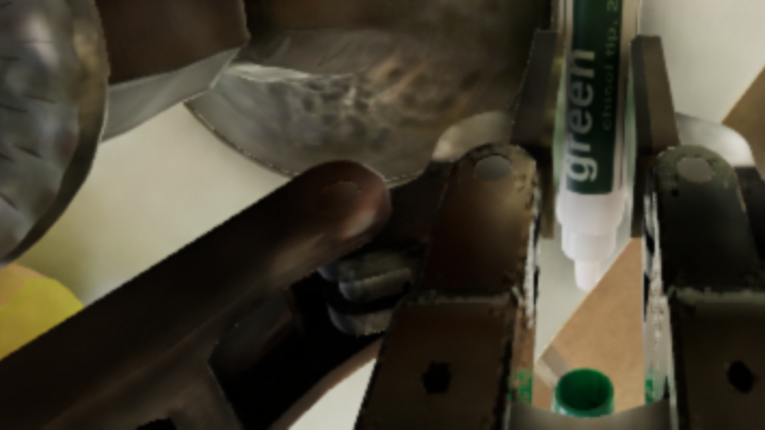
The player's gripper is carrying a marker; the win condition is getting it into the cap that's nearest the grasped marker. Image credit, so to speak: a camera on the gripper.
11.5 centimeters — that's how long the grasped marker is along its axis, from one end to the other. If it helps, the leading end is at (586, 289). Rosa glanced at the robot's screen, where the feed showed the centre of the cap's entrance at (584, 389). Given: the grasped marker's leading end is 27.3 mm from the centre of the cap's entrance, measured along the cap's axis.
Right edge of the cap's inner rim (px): (610, 389)
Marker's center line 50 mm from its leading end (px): (595, 98)
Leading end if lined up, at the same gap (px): (587, 289)
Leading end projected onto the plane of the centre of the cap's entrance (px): (583, 389)

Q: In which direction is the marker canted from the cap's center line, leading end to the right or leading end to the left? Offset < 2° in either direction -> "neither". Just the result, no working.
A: neither

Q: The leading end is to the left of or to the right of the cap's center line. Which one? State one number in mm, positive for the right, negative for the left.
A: 0

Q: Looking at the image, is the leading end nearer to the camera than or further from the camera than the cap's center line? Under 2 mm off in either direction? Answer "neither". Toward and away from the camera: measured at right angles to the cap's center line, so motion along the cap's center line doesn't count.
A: neither

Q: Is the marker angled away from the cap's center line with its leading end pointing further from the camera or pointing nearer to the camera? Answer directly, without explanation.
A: Further

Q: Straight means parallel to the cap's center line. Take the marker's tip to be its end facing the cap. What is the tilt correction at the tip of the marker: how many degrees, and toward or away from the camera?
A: 6° toward the camera
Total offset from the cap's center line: 0 mm
